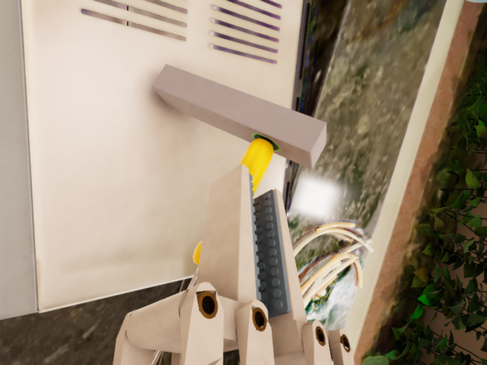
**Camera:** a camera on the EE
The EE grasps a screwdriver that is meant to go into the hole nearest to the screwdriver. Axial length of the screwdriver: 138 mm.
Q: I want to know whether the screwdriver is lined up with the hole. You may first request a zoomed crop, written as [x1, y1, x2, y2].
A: [230, 100, 330, 200]
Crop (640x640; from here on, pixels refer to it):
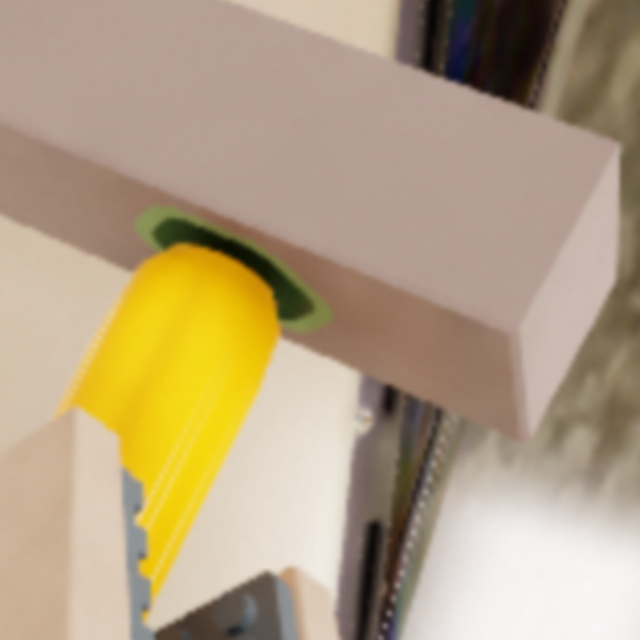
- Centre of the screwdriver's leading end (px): (223, 271)
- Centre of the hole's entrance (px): (232, 271)
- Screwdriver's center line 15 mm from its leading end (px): (137, 437)
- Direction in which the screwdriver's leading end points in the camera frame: [0.45, -0.87, 0.19]
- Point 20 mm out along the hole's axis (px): (105, 490)
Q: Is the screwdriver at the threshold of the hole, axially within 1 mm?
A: Yes
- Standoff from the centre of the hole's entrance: 0 mm
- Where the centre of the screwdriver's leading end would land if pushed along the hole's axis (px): (226, 266)
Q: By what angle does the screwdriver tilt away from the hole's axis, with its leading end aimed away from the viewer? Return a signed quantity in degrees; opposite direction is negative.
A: 3.5
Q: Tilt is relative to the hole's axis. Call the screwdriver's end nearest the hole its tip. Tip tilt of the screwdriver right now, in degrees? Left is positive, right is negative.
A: +2.5°
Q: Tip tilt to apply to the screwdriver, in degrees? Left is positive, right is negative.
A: -2.5°
